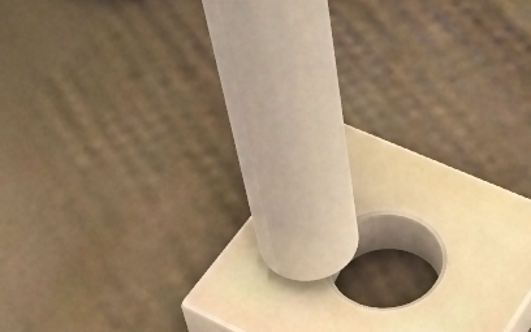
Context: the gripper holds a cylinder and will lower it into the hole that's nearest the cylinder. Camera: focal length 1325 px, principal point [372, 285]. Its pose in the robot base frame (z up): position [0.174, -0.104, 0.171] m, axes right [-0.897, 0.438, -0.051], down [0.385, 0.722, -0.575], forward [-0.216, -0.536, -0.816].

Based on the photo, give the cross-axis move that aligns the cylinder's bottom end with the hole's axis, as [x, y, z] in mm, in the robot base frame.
[-9.8, 5.2, 0.0]
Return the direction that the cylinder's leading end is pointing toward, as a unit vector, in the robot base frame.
[0.00, 0.02, -1.00]
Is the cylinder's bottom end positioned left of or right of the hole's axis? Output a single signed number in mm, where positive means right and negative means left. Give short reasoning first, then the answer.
Leading end at [308, 241], hole at [384, 259]
Gap along the axis ≈ 4.4 mm
Pushed straight in, it lands at [311, 259]
Its miss has a component of 72.9 px left
Scale that way ≈ 6.62 px/mm
Offset = 72.9 / 6.62 = 11.0 mm
So: -11.0
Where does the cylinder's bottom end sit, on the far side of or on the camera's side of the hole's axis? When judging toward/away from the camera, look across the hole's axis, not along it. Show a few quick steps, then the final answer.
Leading end at [308, 241], hole at [384, 259]
Gap along the axis ≈ 4.4 mm
Pushed straight in, it lands at [311, 259]
Its miss has a component of 7.6 px away from the camera
Scale that way ≈ 5.33 px/mm
Offset = 7.6 / 5.33 = 1.4 mm
So: Far side
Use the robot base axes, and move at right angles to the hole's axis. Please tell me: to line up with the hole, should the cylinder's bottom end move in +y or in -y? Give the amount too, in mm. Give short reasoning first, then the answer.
Move right ≈ 11.0 mm, along [-0.94, 0.35, 0.00]
Move away from the camera ≈ -1.4 mm, along [-0.35, -0.94, 0.00]
y: 11.0 × 0.35 + -1.4 × -0.94 = 5.2 mm
So: 5.2 mm +y
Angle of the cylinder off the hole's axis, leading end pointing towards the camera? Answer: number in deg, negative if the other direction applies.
1
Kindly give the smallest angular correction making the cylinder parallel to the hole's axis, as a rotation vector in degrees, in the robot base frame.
[-1, 0, 0]
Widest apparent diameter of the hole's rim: 115 px
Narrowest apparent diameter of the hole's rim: 91 px
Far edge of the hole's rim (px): [379, 214]
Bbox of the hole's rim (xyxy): [327, 214, 442, 306]
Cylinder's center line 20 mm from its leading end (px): [294, 150]
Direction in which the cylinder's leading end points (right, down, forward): [0.06, 0.59, 0.80]
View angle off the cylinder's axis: 39°
